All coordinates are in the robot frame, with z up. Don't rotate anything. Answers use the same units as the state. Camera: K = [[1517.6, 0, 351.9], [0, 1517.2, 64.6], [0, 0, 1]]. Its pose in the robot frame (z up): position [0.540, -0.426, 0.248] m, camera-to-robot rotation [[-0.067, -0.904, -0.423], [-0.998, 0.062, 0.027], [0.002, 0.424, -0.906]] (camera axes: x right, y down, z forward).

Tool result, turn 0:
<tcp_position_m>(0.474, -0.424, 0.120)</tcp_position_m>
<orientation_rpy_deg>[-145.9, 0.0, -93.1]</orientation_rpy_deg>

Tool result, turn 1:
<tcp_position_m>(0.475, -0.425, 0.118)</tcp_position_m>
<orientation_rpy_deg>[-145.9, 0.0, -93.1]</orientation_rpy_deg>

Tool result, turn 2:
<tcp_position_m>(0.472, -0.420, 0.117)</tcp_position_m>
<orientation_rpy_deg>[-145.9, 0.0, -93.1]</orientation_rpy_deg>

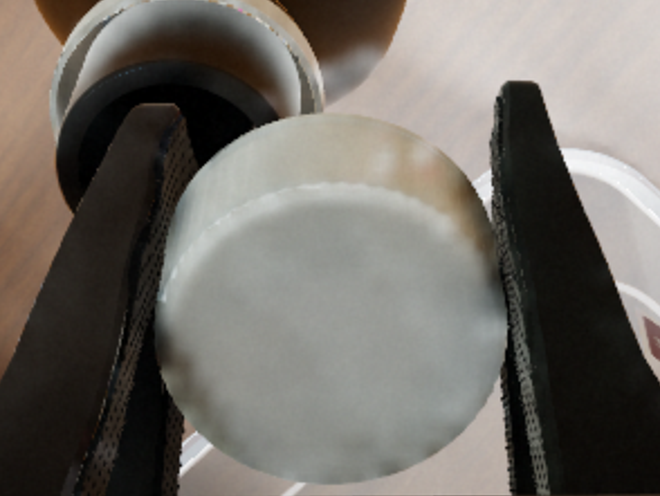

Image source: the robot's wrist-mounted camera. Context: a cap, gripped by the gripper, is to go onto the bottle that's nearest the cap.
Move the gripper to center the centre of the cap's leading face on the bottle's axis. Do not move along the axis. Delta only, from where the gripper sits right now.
(0.002, 0.016, 0.000)
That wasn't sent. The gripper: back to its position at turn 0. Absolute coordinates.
(0.474, -0.424, 0.120)
